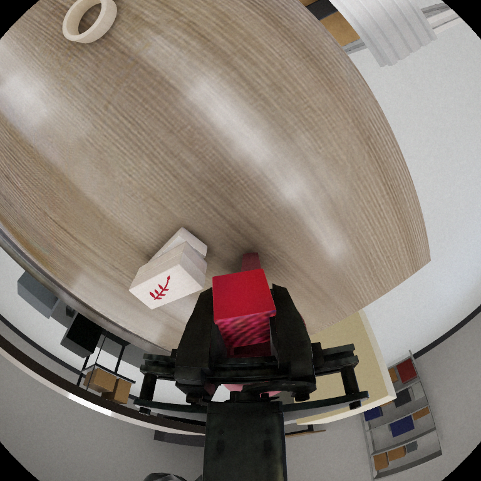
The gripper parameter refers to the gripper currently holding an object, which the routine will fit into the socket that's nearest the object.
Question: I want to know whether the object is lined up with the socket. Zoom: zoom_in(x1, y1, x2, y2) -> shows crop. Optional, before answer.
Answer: zoom_in(190, 290, 300, 400)
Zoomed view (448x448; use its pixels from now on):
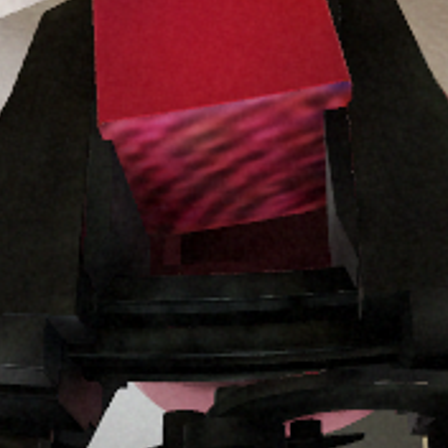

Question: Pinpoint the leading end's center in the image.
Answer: (230, 137)

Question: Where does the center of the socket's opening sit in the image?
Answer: (260, 174)

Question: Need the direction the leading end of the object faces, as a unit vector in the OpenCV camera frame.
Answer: [0.11, 0.83, 0.55]

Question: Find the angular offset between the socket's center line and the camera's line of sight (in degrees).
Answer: 30

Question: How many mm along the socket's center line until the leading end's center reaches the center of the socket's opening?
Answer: 13 mm

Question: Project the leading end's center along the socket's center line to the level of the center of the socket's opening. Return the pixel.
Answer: (238, 180)

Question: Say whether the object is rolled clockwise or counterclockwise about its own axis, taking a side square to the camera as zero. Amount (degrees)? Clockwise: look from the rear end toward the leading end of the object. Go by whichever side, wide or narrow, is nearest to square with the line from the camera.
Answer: 0°

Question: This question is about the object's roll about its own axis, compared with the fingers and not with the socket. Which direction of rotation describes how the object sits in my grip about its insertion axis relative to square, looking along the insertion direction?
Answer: Counterclockwise

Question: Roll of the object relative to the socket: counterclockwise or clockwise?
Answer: counterclockwise

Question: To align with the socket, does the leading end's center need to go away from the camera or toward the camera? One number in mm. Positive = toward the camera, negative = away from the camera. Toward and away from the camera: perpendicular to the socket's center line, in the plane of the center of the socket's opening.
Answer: 0

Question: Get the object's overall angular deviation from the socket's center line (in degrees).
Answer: 1
